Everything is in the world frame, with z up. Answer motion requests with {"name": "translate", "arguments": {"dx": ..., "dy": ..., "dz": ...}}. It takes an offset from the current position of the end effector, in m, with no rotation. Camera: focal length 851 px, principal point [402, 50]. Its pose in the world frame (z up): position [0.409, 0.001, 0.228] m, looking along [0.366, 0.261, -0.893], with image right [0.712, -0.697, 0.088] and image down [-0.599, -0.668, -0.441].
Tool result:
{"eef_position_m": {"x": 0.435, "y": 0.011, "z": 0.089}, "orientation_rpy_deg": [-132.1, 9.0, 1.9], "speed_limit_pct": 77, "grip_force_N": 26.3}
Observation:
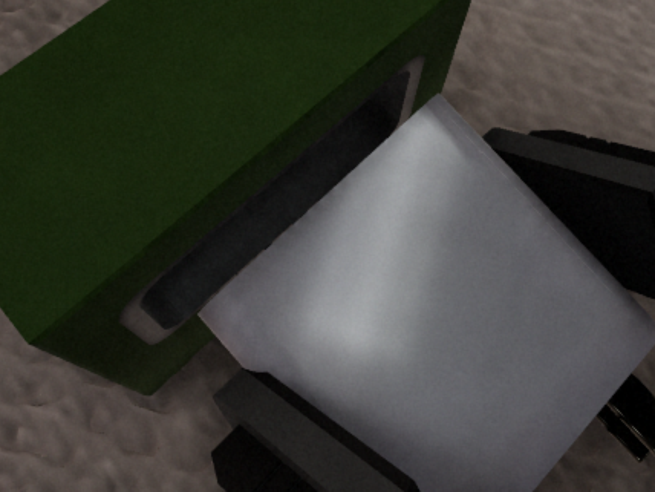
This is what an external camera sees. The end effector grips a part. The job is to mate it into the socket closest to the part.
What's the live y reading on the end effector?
0.011
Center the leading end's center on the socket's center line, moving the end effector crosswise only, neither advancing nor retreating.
{"name": "translate", "arguments": {"dx": -0.004, "dy": 0.000, "dz": 0.000}}
